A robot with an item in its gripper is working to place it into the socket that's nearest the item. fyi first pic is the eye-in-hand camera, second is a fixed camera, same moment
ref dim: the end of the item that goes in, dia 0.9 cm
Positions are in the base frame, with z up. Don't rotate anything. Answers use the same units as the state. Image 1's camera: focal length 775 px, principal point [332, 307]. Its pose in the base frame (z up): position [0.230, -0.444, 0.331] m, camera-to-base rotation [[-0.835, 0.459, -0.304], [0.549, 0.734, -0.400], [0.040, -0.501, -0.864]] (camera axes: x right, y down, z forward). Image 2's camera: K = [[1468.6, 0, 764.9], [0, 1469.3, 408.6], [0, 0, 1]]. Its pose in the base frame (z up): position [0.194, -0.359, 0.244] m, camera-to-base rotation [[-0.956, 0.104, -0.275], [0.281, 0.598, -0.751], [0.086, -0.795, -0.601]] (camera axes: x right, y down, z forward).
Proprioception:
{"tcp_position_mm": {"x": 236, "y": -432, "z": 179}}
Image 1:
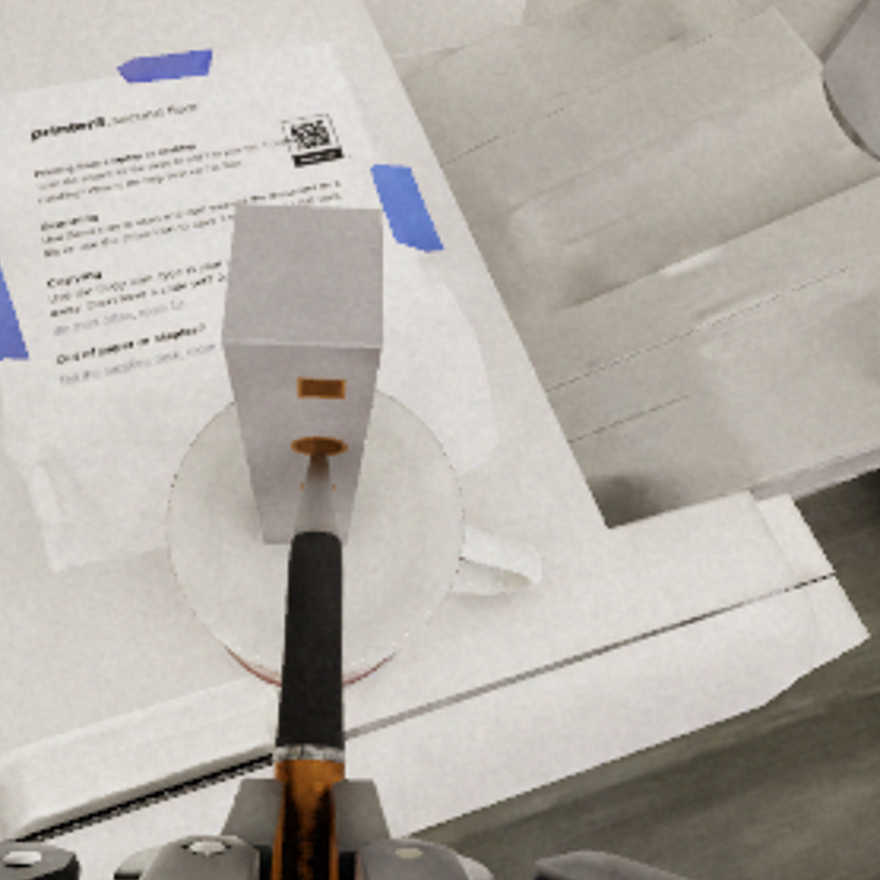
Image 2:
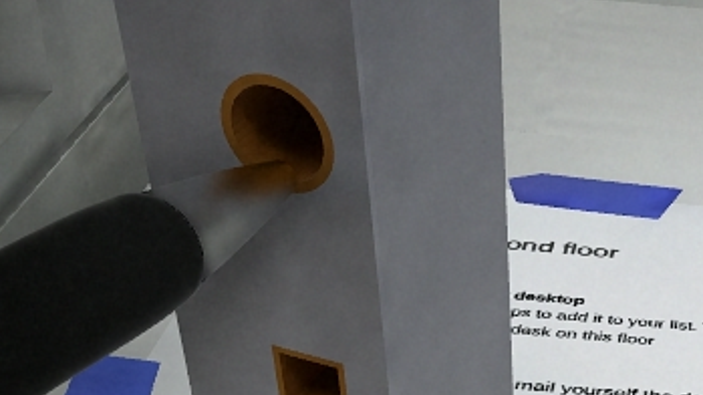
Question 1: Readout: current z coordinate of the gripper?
179
